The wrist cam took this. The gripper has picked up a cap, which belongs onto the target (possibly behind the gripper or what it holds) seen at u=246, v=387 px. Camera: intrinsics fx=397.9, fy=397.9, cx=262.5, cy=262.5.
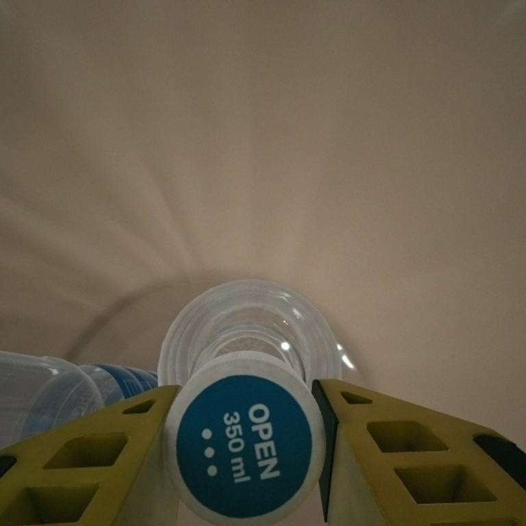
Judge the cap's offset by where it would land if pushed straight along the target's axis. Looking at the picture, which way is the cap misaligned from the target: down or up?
Down
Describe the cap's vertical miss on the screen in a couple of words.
Too far down
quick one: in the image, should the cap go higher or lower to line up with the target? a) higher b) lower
a
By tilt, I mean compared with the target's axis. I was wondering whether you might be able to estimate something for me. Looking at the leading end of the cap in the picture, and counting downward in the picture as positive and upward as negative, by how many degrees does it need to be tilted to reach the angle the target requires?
+3°
